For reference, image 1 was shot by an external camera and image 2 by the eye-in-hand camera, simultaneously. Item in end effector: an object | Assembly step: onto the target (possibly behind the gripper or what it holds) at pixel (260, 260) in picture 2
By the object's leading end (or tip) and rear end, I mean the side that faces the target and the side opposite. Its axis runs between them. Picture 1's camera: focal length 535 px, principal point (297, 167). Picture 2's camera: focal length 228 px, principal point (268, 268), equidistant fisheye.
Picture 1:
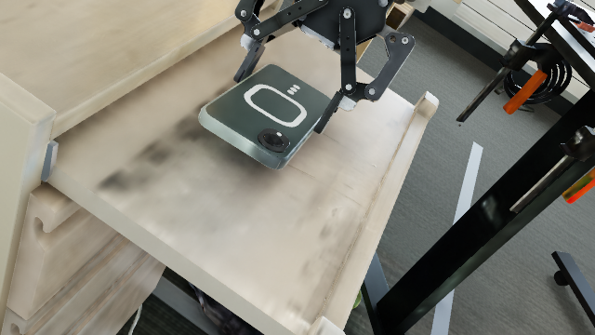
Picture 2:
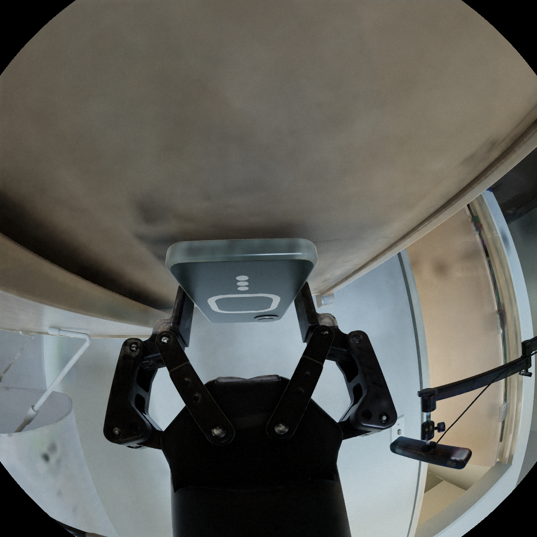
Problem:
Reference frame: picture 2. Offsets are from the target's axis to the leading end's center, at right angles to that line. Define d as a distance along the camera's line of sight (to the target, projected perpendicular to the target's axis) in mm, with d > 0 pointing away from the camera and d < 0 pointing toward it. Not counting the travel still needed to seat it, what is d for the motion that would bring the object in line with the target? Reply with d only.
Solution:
-20
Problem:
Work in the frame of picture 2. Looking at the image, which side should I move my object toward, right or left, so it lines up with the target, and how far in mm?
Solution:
Right, 14 mm
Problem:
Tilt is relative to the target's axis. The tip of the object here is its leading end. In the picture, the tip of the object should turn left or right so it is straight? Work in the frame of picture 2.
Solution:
left
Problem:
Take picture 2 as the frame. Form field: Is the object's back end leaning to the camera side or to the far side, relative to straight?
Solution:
The back end leans 7° to the camera side.
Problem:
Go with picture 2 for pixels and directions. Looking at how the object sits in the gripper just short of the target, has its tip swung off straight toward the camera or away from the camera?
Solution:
Its tip has swung 7° away from the camera.
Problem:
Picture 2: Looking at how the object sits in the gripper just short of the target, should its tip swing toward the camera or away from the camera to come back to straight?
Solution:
Its tip should swing 7° toward the camera.
